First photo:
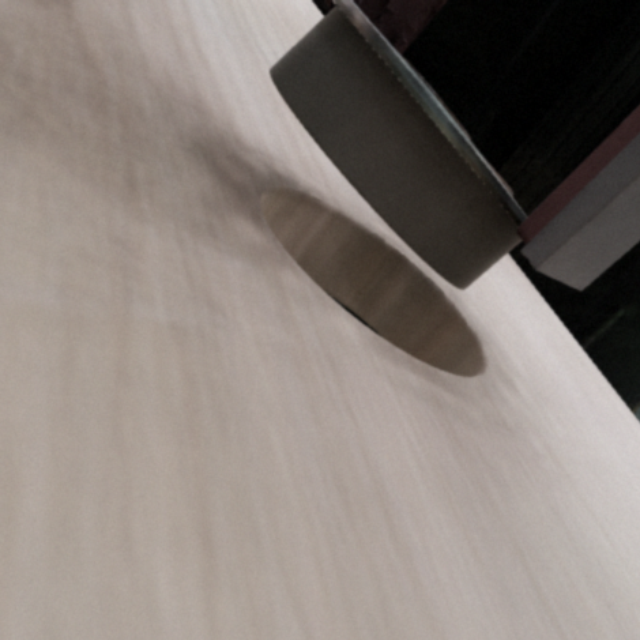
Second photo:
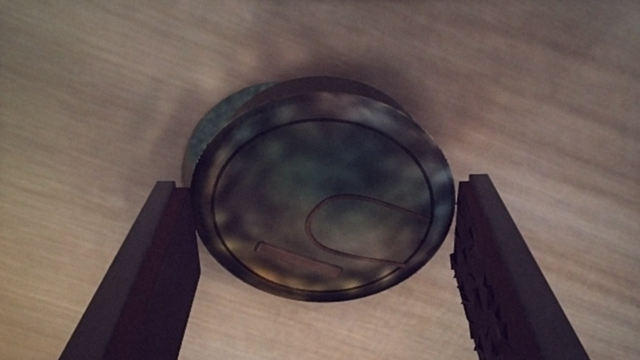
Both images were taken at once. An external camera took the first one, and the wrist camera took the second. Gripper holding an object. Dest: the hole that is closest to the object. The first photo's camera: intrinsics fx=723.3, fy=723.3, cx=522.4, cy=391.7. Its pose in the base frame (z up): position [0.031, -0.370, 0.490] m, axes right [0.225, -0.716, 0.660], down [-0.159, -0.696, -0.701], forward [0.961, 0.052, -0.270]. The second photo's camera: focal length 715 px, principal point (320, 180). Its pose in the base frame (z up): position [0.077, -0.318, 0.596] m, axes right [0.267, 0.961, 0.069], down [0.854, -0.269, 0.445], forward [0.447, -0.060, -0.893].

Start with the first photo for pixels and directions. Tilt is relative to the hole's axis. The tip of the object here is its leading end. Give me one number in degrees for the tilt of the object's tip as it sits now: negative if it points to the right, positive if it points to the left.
+9°
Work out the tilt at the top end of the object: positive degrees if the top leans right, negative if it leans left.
+9°
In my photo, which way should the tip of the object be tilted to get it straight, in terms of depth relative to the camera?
Away from the camera
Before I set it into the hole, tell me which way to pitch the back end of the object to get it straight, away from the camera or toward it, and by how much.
Toward the camera by 6°
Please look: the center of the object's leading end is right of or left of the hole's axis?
Left
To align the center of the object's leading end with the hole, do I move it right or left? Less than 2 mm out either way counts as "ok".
Right
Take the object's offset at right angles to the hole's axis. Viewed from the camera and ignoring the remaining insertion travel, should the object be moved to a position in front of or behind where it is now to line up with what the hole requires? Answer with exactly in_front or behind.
behind
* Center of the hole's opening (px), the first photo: (383, 280)
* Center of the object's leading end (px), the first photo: (374, 185)
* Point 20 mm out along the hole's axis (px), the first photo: (460, 186)
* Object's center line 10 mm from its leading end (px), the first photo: (422, 142)
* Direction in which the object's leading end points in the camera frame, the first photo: [-0.77, 0.63, 0.13]
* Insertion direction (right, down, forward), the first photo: [-0.66, 0.70, 0.27]
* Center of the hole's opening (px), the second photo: (285, 178)
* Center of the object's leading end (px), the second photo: (321, 168)
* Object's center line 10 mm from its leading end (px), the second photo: (321, 199)
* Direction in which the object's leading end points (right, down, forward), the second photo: [0.01, -0.59, 0.81]
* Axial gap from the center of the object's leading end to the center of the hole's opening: 12 mm
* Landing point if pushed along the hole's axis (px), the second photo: (317, 145)
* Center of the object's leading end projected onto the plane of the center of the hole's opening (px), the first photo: (330, 242)
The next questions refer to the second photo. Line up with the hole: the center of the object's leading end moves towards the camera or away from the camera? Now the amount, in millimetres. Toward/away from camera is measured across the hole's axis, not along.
7 mm away
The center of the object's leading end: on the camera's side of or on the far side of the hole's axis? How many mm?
7 mm to the camera's side
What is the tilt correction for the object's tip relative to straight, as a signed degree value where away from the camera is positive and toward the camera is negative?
+9°
